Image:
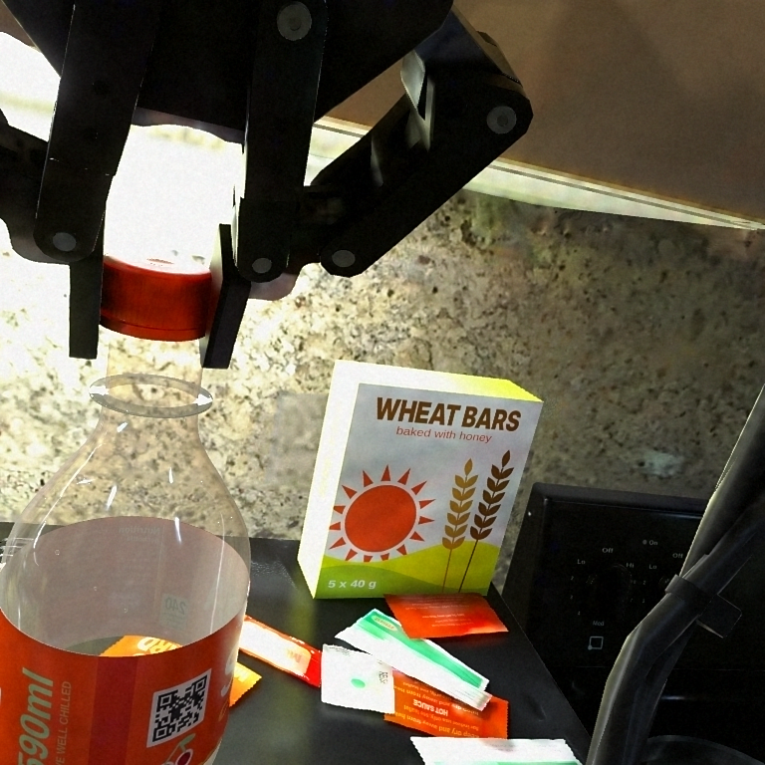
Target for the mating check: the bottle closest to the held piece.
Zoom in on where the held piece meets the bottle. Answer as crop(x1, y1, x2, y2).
crop(50, 220, 280, 450)
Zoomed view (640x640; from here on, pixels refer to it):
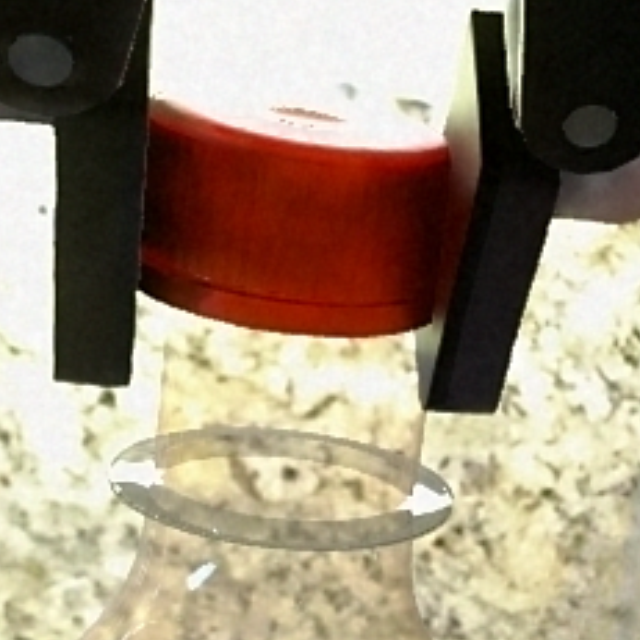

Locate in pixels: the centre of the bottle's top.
[287, 475]

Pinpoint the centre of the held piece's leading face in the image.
[286, 287]

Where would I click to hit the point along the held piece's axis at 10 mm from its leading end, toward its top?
[298, 188]

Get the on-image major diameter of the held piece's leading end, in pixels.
320 px

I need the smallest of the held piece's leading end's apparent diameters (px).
87 px

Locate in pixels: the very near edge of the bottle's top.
[282, 533]

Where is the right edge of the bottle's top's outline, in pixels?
[455, 490]

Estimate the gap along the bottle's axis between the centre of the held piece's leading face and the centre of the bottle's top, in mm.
19 mm

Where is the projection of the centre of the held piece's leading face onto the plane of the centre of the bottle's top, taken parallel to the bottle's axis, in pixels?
[267, 473]

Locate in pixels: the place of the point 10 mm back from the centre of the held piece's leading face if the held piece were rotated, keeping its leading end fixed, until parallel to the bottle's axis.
[297, 187]

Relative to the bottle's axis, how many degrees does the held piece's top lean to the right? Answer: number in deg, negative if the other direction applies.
0

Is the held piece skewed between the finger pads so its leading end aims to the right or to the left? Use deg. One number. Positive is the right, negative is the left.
-1

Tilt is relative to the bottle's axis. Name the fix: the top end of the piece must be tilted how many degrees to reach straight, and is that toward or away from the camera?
3 degrees away from the camera

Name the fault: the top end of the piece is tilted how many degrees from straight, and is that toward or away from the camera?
3 degrees toward the camera
